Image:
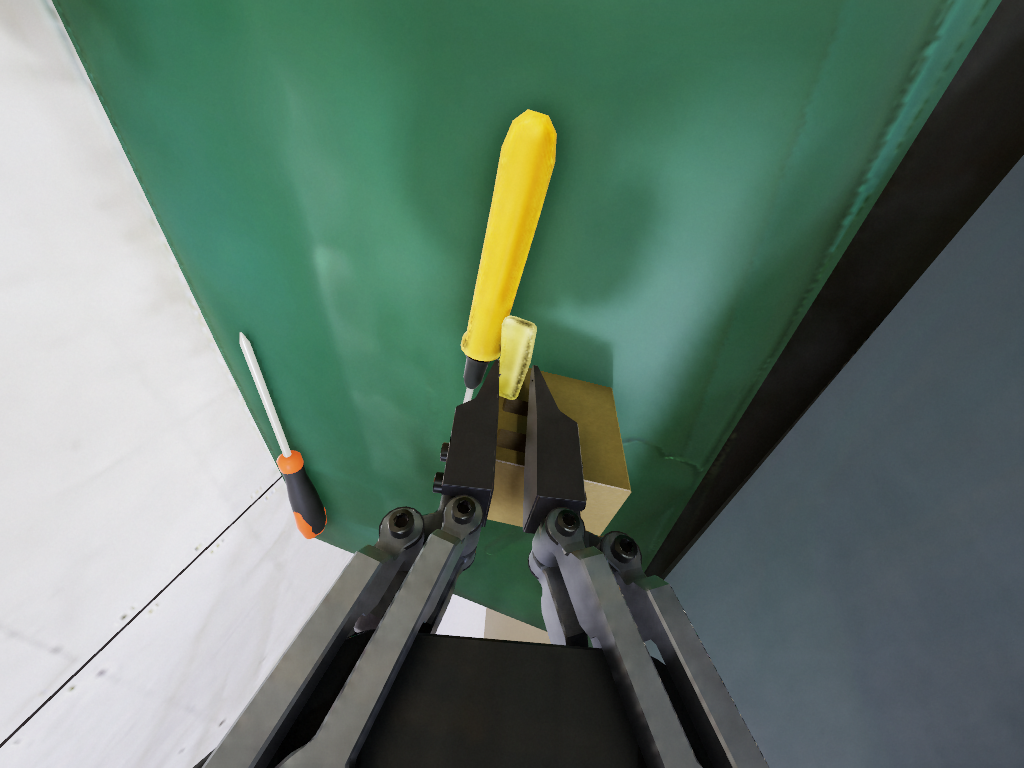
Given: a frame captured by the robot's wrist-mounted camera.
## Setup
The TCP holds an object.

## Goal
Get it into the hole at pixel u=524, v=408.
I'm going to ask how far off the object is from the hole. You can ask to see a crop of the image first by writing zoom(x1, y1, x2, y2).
zoom(430, 270, 600, 440)
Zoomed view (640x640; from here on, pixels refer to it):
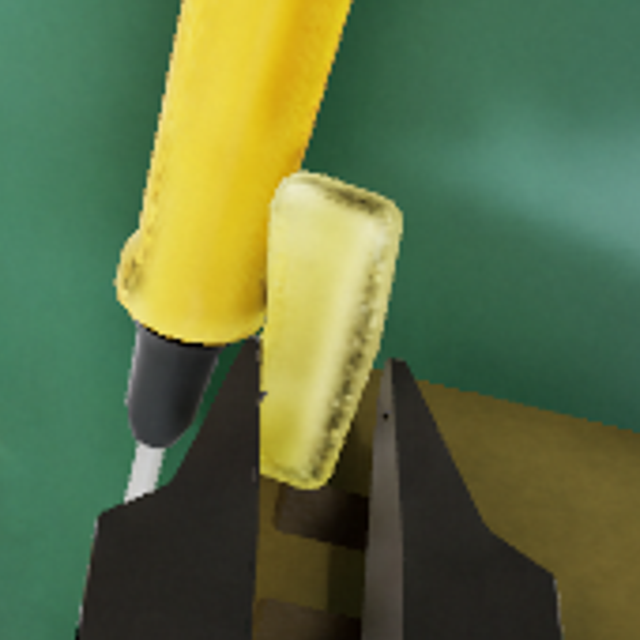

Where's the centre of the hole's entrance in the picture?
[354, 520]

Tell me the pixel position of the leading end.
[279, 471]

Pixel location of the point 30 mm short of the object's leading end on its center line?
[339, 239]

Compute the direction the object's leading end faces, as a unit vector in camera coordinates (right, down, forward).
[-0.21, 0.76, 0.61]

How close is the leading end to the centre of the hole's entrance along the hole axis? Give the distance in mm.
0.9 mm

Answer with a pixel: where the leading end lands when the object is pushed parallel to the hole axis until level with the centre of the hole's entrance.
[277, 477]

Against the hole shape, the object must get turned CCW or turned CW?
CCW

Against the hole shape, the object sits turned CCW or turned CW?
CW

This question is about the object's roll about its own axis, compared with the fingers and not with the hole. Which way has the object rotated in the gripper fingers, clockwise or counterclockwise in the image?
Clockwise

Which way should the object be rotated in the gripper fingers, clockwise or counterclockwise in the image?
Counterclockwise

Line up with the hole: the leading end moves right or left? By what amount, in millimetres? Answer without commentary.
right, 9.4 mm

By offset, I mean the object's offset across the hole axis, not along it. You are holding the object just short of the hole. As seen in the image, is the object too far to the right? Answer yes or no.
No

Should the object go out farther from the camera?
No

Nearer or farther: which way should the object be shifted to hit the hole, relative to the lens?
Nearer

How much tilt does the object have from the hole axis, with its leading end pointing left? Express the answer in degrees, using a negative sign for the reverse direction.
0

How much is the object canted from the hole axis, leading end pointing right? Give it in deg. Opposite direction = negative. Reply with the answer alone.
0

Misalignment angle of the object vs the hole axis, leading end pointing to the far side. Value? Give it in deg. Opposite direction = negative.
0

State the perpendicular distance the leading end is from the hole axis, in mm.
9.9 mm
